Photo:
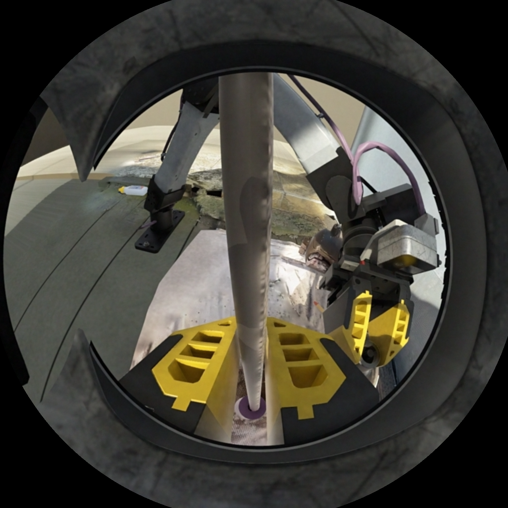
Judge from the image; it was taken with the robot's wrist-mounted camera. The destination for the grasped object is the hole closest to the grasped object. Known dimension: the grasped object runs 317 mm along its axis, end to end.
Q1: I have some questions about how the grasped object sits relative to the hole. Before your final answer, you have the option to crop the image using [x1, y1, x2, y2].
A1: [200, 350, 300, 450]
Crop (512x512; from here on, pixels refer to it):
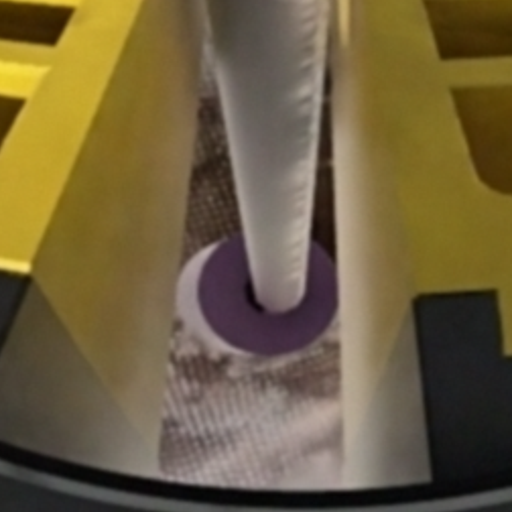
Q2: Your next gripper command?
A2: Tilt the grasped object's tail end 12.2° right and 6.9° down in the image, pivoting on its leading end. Shift the grasped object 2 mm left. Then slide it straight in.
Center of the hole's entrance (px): [270, 291]
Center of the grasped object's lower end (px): [278, 291]
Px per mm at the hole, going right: 4.0
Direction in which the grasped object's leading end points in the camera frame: [0.00, 0.84, 0.54]
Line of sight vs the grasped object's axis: 9.3°
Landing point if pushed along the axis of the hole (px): [277, 291]
